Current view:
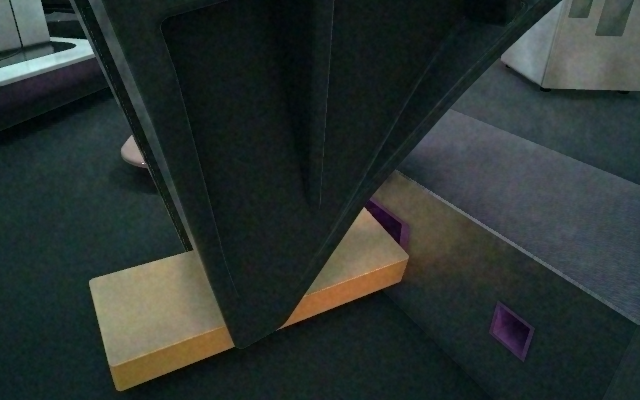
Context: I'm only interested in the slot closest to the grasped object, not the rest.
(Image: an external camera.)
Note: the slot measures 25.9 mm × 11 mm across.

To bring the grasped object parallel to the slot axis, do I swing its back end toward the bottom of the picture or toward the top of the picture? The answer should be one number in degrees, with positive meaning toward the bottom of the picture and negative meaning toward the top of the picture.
-0.9
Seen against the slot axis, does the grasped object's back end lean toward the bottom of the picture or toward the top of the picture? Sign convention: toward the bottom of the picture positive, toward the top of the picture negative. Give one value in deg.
0.9
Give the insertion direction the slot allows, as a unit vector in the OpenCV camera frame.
[0.87, -0.22, 0.44]
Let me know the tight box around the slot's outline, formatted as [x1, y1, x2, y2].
[348, 185, 402, 257]
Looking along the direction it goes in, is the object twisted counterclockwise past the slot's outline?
No.
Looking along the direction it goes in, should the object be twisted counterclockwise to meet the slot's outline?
Yes.
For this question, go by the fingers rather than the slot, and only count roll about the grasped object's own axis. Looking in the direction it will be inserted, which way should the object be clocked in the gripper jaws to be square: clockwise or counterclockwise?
Counterclockwise
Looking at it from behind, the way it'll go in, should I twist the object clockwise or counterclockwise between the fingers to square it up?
counterclockwise
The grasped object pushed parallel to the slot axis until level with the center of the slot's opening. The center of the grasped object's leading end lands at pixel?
[383, 239]
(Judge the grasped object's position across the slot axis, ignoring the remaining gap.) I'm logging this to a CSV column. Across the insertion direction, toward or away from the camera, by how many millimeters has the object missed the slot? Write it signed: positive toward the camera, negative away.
2.2
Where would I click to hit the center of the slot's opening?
[372, 219]
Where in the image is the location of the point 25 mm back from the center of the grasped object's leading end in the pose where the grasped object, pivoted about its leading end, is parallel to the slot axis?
[304, 264]
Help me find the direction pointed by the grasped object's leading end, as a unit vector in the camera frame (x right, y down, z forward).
[0.86, -0.23, 0.45]
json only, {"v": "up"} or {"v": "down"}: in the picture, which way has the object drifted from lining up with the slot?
{"v": "down"}
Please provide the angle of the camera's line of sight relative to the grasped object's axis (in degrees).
57.5
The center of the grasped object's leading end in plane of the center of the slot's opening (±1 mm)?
yes
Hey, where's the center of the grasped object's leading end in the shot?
[380, 240]
